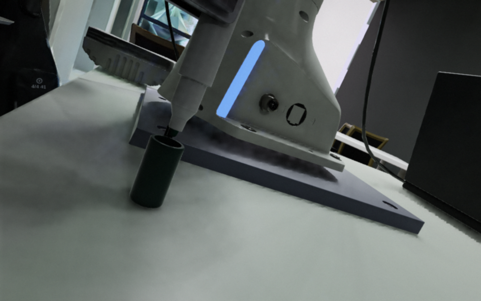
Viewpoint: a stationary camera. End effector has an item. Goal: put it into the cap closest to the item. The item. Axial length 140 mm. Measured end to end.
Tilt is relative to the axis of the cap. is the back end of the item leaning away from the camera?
yes
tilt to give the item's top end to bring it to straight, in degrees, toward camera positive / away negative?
+4°
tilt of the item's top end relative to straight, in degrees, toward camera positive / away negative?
-4°
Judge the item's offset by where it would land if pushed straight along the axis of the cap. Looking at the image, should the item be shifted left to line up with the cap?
Yes
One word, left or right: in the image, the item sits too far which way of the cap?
right
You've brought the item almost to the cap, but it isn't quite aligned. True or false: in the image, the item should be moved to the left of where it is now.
True
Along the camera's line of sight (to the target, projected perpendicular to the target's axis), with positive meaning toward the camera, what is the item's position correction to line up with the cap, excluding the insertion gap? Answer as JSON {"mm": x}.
{"mm": 4.0}
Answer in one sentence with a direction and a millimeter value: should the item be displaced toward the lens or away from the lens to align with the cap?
It should be displaced 4.0 mm toward the lens.
